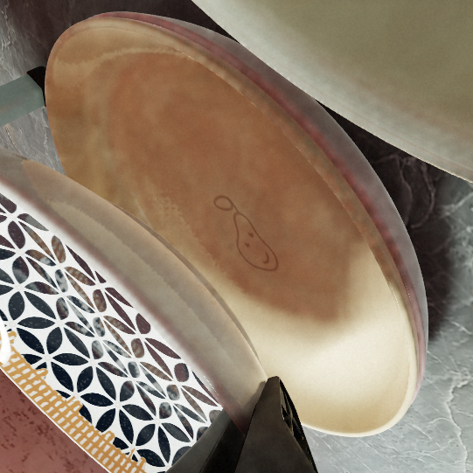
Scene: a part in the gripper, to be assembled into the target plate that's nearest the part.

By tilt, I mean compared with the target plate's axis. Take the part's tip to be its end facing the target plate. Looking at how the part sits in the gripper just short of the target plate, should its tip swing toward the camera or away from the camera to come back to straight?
Its tip should swing 5.4° toward the camera.

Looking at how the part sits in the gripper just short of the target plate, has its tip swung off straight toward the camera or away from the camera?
Its tip has swung 5.4° away from the camera.

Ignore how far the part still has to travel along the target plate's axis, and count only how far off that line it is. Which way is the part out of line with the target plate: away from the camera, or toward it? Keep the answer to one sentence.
It is out of line away from the camera.
